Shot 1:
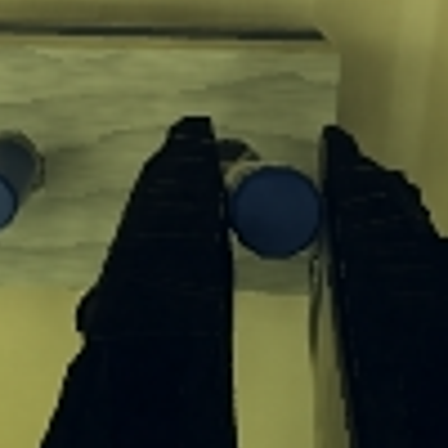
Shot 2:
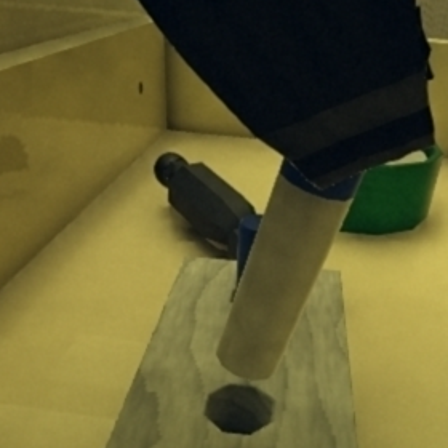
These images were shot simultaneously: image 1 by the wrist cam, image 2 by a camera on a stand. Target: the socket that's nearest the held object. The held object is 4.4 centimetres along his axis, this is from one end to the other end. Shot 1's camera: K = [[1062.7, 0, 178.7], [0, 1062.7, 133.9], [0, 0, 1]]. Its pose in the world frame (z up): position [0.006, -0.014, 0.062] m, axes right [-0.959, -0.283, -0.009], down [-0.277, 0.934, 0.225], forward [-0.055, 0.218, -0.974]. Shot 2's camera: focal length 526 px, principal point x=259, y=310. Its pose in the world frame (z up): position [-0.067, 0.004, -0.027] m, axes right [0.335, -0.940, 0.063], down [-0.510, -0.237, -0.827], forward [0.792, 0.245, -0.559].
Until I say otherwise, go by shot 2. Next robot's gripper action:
Swing the held object's tail end 14° left, pivoting on its leading end. Move the held object 1 mm left and 3 mm to the far side. Then push it straight in.

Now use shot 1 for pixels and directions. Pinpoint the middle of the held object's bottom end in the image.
x=251, y=194

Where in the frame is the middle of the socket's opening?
x=229, y=175

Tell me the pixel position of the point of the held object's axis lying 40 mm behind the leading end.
x=273, y=209

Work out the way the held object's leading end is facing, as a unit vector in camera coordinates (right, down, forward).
[0.02, 0.02, 1.00]

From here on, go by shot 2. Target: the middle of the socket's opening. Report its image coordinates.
x=239, y=407

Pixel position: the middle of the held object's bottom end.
x=246, y=359

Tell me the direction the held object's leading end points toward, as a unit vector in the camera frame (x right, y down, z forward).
[-0.30, 0.79, 0.54]

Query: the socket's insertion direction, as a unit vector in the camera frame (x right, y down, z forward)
[-0.06, 0.83, 0.56]

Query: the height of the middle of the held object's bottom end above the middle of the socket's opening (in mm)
12 mm

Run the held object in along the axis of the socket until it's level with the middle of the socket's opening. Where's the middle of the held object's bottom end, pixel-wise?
x=242, y=419

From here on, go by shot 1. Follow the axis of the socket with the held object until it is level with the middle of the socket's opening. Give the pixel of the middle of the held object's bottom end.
x=247, y=171
